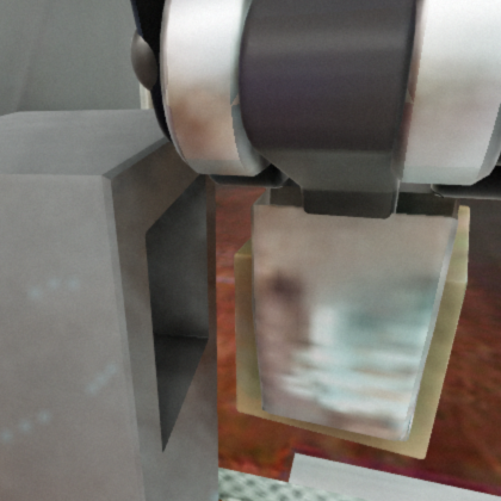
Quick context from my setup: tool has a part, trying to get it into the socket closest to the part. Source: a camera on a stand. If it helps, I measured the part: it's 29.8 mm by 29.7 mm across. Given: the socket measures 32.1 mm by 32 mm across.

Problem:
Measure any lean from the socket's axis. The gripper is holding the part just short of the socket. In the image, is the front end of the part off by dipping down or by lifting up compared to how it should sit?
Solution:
up
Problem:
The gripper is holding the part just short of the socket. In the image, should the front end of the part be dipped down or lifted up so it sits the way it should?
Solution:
down
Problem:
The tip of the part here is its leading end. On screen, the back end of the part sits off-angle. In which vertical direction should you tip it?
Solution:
Up
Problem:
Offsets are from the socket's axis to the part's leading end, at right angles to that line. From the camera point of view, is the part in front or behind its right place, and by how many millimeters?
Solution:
Behind, 18.6 mm
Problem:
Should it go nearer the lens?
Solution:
Yes
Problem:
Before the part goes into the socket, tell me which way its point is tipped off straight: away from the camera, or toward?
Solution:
Away
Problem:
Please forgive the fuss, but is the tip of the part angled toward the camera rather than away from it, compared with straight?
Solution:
No
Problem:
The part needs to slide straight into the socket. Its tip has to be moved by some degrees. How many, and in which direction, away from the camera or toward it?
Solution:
11 degrees, toward the camera.
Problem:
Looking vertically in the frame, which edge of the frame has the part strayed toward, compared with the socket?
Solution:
The top edge
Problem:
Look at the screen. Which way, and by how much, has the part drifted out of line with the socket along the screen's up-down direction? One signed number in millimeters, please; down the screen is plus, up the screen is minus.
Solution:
-1.2 mm
